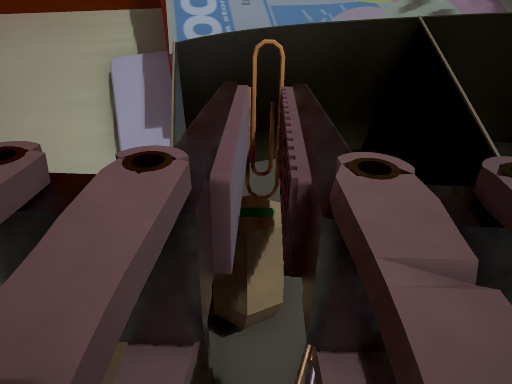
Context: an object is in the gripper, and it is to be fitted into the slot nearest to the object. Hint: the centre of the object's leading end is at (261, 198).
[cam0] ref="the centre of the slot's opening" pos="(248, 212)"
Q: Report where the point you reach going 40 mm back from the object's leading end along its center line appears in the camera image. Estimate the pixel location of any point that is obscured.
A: (265, 67)

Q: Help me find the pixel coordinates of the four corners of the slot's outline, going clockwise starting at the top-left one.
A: (225, 207), (273, 208), (273, 217), (223, 216)

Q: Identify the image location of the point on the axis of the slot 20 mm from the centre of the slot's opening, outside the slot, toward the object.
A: (249, 151)

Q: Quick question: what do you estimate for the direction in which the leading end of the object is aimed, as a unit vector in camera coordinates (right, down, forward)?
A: [-0.02, 0.91, 0.41]

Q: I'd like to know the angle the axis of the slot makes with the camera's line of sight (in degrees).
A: 63°

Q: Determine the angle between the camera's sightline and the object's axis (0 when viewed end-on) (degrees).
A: 65°

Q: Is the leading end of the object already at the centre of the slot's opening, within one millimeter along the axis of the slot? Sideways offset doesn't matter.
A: no

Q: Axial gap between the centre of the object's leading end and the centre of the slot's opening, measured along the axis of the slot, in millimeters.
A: 3 mm

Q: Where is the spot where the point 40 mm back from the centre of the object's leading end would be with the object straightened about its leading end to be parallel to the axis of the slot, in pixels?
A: (263, 67)

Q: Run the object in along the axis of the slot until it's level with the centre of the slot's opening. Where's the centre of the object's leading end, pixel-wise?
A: (261, 208)

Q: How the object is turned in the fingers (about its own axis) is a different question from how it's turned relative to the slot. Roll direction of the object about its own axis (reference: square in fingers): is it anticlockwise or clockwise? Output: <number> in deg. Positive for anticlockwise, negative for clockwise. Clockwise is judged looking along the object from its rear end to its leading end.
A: 0

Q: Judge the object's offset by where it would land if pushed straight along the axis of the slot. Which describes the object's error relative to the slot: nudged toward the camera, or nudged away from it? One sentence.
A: It's nudged away from the camera.

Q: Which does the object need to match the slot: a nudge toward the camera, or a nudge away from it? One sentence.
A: It needs a nudge toward the camera.

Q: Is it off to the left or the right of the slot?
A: right

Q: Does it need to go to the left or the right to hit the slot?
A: left
